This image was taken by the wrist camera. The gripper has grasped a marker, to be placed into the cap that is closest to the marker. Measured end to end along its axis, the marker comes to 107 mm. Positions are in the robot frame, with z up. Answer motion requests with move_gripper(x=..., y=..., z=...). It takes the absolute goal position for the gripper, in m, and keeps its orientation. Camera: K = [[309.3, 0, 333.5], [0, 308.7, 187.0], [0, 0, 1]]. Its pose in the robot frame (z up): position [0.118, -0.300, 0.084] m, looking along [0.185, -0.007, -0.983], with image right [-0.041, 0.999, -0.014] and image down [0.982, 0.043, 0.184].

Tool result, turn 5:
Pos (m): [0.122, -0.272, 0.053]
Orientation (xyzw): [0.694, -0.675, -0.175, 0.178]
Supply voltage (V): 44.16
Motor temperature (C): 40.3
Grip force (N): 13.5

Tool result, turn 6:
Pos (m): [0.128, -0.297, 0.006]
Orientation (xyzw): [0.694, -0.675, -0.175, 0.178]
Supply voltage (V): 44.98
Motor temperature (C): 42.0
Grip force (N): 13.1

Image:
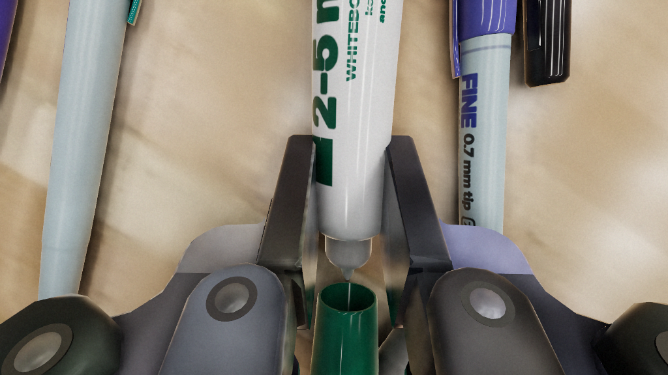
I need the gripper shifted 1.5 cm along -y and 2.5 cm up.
move_gripper(x=0.128, y=-0.312, z=0.031)
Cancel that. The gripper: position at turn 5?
[0.122, -0.272, 0.053]
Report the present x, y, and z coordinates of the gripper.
[0.128, -0.297, 0.006]
